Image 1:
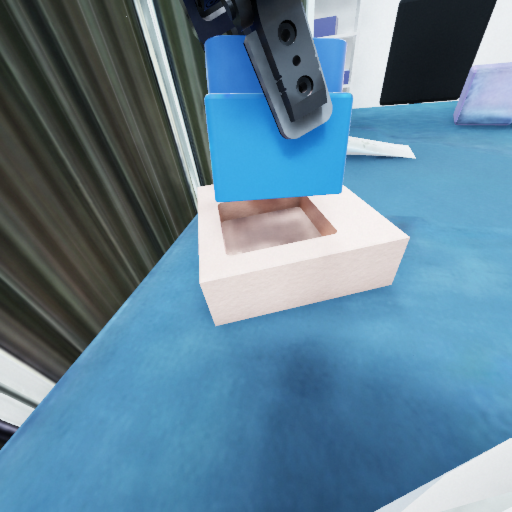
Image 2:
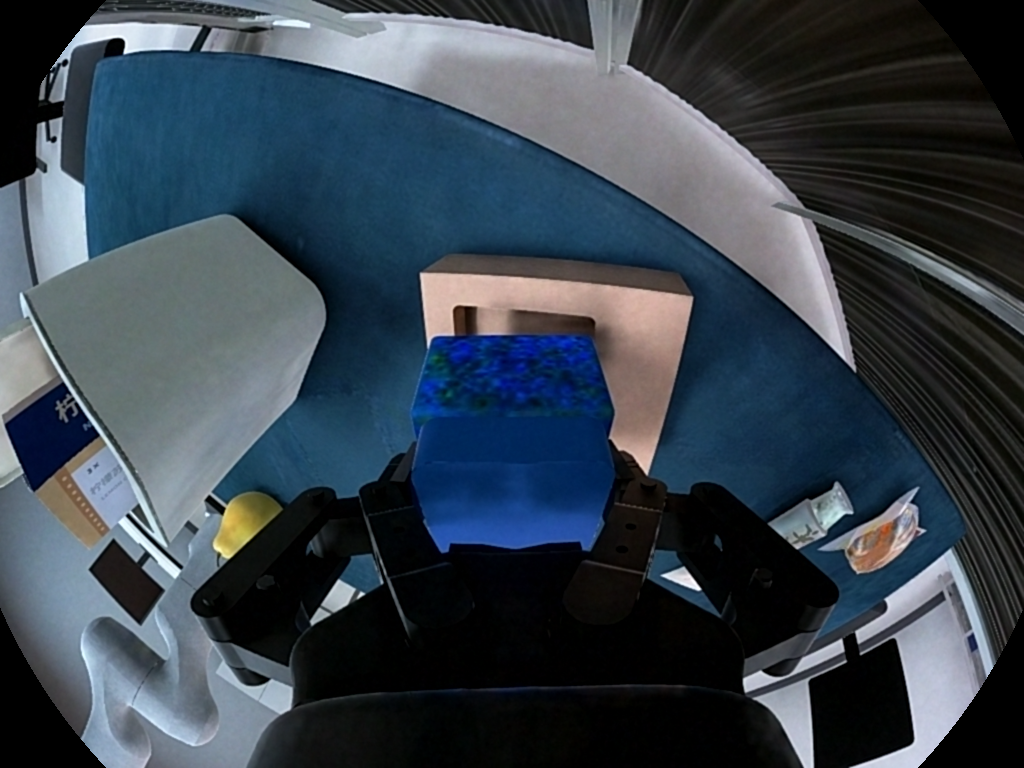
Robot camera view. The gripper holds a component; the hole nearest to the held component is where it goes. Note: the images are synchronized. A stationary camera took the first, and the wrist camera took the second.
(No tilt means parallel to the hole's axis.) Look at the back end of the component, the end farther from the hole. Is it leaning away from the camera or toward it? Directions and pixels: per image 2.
Away
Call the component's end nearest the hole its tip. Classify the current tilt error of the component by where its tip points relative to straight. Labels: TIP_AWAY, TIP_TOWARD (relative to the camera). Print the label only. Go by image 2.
TIP_TOWARD
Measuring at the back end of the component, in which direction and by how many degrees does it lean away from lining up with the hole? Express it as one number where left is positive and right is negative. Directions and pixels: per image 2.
-15°
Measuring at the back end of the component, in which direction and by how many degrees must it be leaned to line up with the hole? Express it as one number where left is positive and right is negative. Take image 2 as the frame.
+15°
